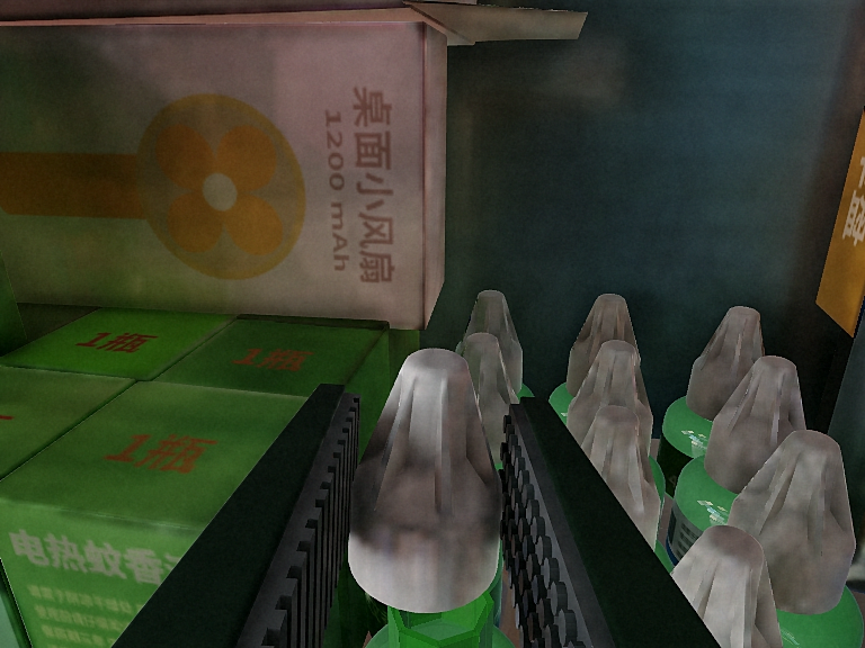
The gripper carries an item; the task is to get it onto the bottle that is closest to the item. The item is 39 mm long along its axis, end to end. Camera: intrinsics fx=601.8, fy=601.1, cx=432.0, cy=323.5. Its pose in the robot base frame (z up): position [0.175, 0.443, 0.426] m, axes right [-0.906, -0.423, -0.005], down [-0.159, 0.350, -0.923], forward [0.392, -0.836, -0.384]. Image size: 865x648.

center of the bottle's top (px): [440, 600]
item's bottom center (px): [423, 553]
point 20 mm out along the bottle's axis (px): [440, 522]
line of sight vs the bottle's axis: 43°
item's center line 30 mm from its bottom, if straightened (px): [421, 410]
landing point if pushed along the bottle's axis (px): [424, 626]
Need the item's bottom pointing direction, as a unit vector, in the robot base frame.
[0.05, 0.04, -1.00]
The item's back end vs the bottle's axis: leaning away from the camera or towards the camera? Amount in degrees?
away, 1°
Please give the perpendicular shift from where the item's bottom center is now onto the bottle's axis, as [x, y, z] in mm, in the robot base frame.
[-0.4, -6.9, 0.0]
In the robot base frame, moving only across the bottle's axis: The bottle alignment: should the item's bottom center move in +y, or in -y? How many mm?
-y, 7 mm
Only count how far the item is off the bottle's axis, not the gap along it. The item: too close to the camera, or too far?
Too close
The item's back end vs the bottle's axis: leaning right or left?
right
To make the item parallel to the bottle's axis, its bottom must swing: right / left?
right
